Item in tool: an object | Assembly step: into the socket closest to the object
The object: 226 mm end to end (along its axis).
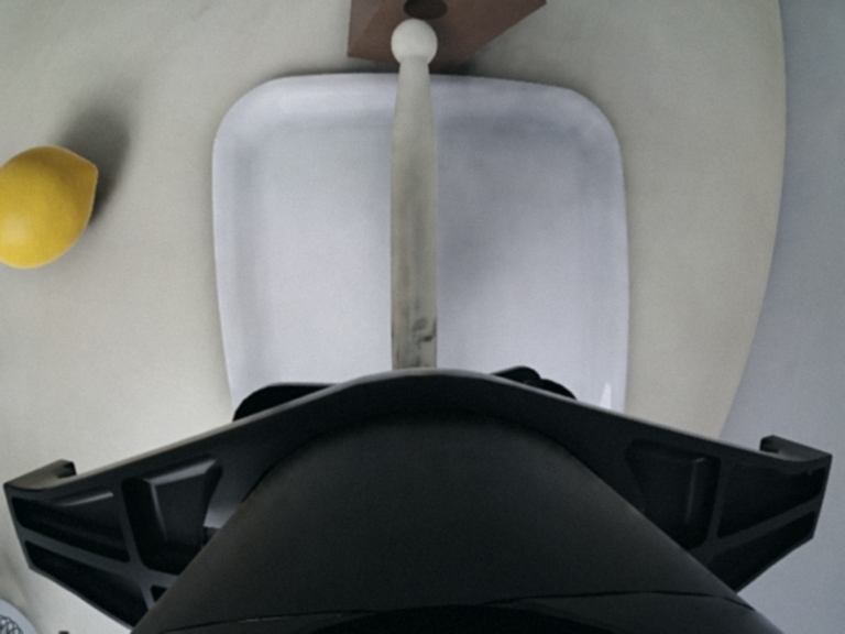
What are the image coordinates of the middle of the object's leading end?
(414, 21)
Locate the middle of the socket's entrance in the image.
(425, 8)
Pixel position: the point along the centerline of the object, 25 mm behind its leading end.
(414, 82)
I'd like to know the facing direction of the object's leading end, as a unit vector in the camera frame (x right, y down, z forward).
[0.00, -0.99, -0.12]
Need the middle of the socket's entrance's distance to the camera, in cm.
16.1 cm
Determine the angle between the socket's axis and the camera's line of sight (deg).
54
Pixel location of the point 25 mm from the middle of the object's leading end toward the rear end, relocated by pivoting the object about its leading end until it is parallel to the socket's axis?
(413, 82)
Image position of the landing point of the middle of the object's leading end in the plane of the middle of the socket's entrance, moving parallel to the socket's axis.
(414, 2)
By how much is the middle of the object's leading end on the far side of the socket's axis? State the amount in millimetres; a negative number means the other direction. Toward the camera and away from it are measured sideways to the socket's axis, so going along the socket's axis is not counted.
-4
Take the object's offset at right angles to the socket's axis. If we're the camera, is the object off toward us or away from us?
toward us
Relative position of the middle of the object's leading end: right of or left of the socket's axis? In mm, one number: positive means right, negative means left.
-4
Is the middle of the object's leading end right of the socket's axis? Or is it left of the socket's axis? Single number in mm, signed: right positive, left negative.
-4
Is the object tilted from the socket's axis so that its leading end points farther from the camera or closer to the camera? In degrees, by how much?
0°
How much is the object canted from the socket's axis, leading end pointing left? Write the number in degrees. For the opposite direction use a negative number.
1
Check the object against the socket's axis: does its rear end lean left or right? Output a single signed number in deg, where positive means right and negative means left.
1
